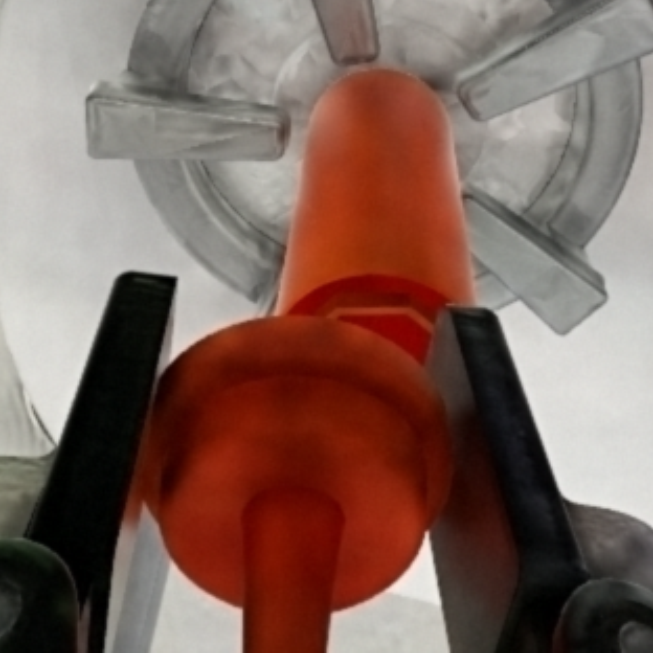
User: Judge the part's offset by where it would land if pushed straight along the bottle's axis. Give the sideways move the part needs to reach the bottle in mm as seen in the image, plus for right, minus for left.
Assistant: +10.5 mm
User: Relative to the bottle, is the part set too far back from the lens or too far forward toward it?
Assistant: Too far forward toward the lens, 21.3 mm.
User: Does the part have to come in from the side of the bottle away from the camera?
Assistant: No
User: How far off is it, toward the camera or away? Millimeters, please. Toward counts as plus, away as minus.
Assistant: +21.3 mm
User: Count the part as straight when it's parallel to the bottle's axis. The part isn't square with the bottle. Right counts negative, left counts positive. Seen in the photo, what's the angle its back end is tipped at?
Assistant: -4°
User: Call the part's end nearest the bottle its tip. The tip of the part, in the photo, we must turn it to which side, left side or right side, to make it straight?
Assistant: right
